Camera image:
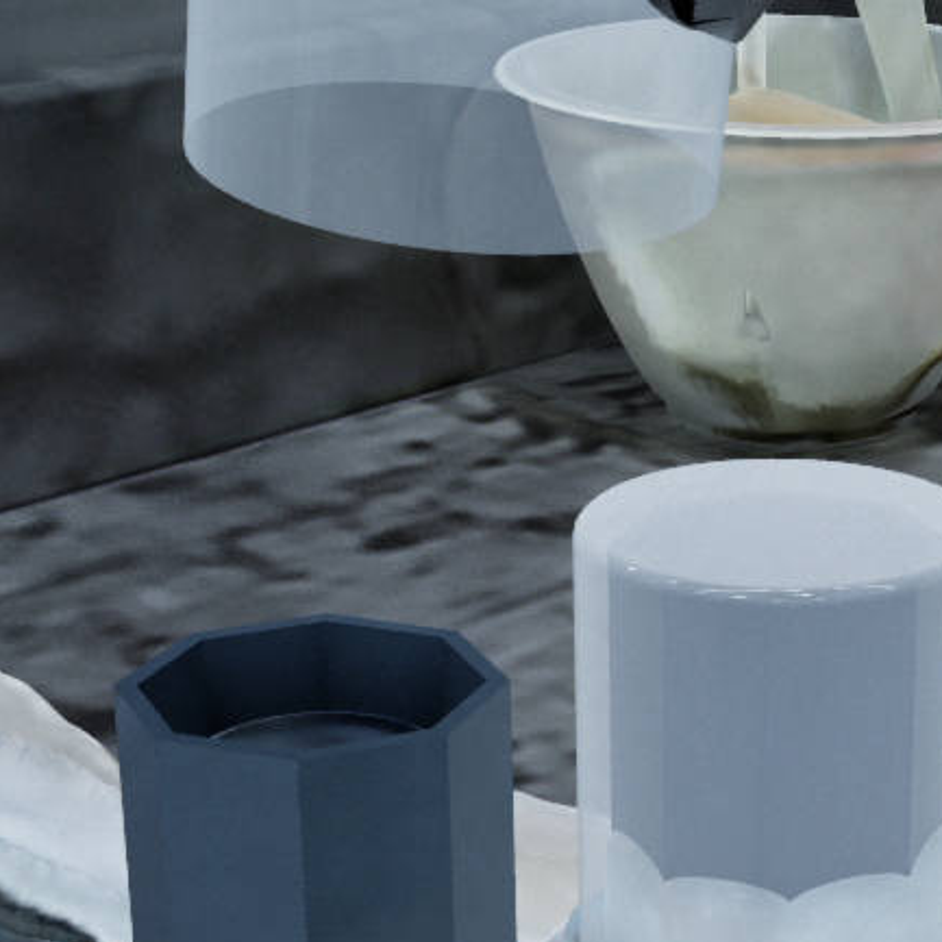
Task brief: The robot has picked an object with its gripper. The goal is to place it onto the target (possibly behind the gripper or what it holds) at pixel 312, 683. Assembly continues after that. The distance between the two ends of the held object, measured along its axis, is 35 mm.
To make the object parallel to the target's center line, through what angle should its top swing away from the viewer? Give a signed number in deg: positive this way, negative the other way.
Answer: 5
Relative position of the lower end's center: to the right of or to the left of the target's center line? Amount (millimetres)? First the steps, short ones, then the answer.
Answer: Lower end at [454, 162], target at [312, 683]
Gap along the axis ≈ 37.4 mm
Pushed straight on, it lands at [472, 741]
Its miss has a component of 157.5 px to the right
Scale that way ≈ 15.58 px/mm
Offset = 157.5 / 15.58 = 10.1 mm
Answer: 10.1 mm right
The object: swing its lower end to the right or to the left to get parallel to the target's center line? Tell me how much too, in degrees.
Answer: 5 degrees right
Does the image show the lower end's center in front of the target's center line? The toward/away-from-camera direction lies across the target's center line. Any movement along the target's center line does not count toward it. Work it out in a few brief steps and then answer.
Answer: Lower end at [454, 162], target at [312, 683]
Gap along the axis ≈ 37.4 mm
Pushed straight on, it lands at [472, 741]
Its miss has a component of 64.6 px toward the viewer
Scale that way ≈ 5.9 px/mm
Offset = 64.6 / 5.9 = 10.9 mm
Answer: yes
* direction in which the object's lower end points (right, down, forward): [-0.14, 0.88, 0.45]
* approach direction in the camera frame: [-0.03, 0.92, 0.38]
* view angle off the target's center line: 68 degrees
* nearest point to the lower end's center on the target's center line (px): [283, 124]
